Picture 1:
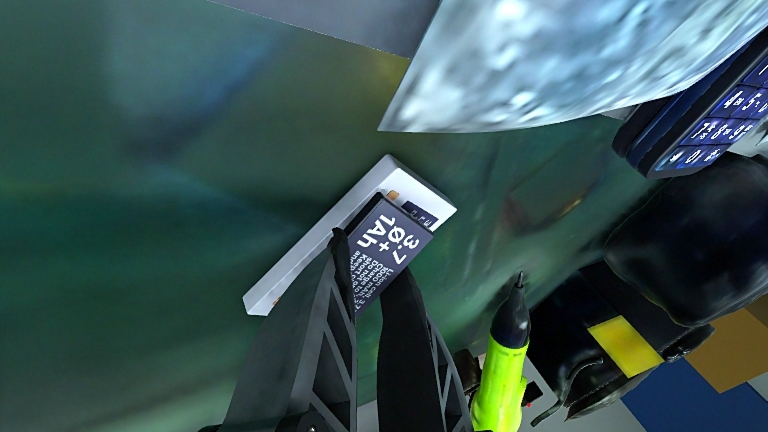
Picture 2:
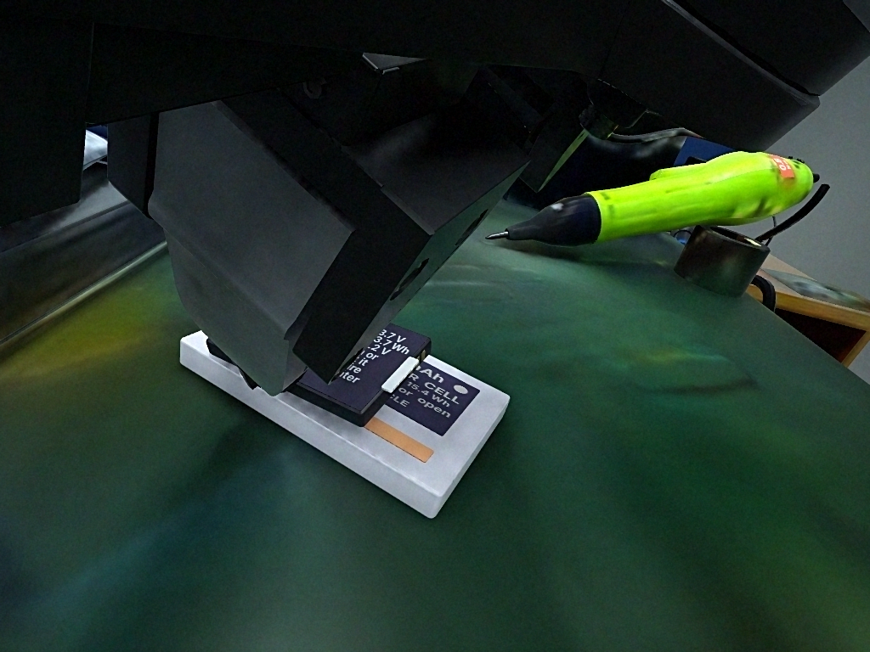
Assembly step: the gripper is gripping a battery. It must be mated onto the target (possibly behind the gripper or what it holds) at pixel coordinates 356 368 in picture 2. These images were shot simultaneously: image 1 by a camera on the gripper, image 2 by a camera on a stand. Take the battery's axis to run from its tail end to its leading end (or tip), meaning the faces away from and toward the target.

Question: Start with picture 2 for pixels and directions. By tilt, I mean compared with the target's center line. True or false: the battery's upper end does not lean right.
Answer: true
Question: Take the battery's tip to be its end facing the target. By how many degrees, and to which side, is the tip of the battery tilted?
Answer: 14° to the right
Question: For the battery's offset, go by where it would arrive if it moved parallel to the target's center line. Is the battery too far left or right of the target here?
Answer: left
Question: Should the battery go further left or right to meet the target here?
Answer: right
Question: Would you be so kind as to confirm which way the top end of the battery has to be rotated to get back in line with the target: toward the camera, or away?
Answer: Away
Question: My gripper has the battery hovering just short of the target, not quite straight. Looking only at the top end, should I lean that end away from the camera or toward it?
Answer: Away from the camera.
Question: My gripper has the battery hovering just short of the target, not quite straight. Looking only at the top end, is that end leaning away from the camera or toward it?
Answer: Toward the camera.
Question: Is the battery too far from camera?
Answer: No
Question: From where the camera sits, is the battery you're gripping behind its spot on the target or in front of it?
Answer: In front
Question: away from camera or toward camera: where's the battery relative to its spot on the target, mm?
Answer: toward camera, 6 mm
